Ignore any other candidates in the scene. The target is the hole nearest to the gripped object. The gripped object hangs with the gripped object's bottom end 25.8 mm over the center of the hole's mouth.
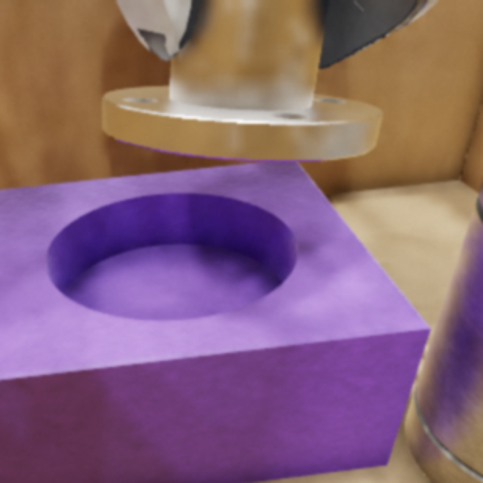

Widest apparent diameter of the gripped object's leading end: 273 px
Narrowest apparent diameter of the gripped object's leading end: 46 px
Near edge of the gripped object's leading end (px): (247, 161)
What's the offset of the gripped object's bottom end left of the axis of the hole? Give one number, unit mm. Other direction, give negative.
-14.7
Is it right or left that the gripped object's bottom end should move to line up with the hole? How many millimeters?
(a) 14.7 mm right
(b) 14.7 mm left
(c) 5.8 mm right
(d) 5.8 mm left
b
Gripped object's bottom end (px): (236, 133)
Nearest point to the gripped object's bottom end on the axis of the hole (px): (165, 135)
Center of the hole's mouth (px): (170, 246)
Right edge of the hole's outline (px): (297, 243)
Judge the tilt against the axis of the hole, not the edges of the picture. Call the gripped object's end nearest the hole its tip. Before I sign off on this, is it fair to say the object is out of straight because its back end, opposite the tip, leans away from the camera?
Yes
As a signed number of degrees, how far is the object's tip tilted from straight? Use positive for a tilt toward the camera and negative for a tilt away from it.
+10°
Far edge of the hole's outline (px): (174, 193)
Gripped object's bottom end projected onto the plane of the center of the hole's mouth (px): (232, 245)
